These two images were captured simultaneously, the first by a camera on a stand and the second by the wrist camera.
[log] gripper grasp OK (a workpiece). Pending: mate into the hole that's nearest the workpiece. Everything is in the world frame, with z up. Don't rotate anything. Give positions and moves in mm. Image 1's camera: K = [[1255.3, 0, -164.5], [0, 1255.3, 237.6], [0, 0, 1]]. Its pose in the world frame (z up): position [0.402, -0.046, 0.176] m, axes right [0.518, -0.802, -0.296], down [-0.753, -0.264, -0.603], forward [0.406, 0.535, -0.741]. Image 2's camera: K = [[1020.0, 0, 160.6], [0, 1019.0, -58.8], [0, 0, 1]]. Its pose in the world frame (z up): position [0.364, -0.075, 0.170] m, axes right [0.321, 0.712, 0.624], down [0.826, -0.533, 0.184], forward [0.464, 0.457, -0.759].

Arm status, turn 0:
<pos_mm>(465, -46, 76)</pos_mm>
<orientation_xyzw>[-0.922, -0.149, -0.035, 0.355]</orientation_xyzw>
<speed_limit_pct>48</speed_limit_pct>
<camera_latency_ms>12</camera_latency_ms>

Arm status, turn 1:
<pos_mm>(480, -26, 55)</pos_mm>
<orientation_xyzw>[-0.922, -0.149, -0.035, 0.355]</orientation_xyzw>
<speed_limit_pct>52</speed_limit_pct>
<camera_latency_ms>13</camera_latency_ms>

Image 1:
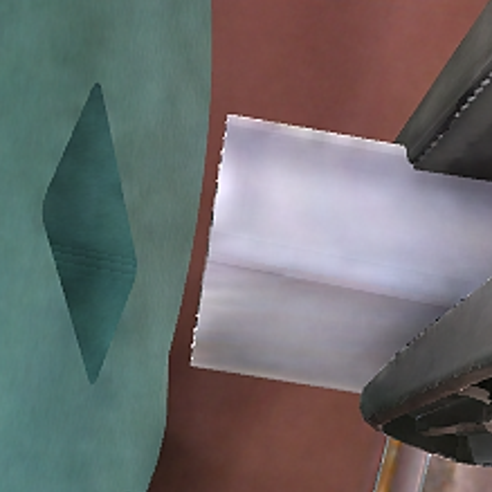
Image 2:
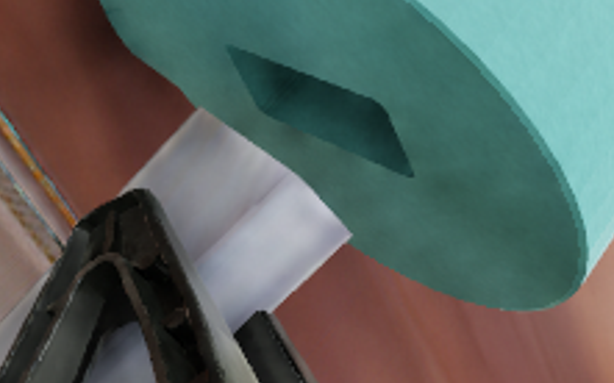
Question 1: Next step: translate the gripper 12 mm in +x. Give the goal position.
(492, -26, 55)
